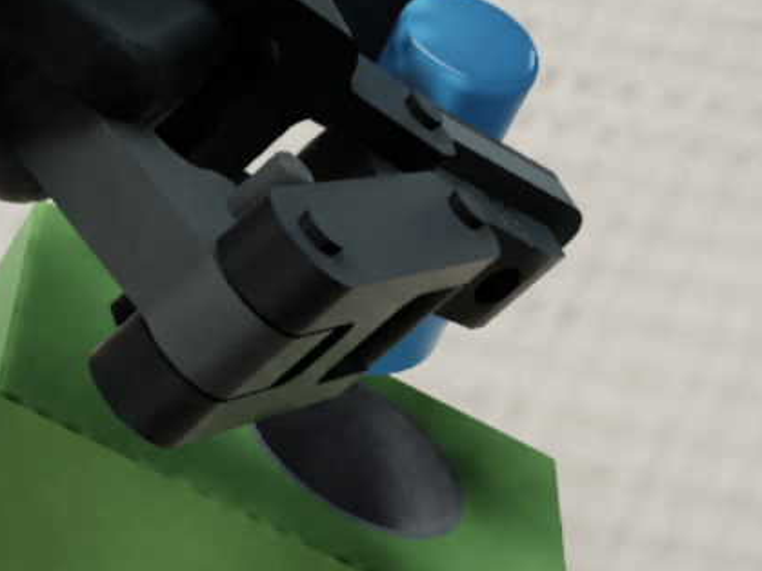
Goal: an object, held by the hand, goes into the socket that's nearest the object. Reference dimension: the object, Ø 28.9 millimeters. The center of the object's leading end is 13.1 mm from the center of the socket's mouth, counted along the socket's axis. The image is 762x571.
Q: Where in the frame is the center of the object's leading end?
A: (341, 295)
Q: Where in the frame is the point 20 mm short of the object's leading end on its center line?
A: (394, 190)
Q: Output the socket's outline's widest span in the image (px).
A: 240
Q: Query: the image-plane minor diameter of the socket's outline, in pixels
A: 113
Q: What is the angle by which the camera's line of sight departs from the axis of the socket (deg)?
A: 62
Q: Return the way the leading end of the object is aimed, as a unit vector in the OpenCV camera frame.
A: [-0.33, 0.69, 0.64]
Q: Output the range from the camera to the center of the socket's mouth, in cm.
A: 38.2 cm
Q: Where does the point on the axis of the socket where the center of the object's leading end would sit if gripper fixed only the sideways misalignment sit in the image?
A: (403, 374)
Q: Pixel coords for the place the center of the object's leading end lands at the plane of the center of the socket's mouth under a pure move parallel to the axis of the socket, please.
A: (292, 367)
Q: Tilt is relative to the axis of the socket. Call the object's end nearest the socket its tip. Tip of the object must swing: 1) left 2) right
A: 1
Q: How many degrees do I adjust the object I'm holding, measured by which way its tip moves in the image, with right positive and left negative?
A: -5°
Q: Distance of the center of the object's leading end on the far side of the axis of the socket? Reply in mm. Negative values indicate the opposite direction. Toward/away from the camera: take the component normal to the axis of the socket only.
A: 8.8
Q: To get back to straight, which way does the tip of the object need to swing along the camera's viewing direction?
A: Toward the camera
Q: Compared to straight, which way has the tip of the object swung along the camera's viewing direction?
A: Away from the camera
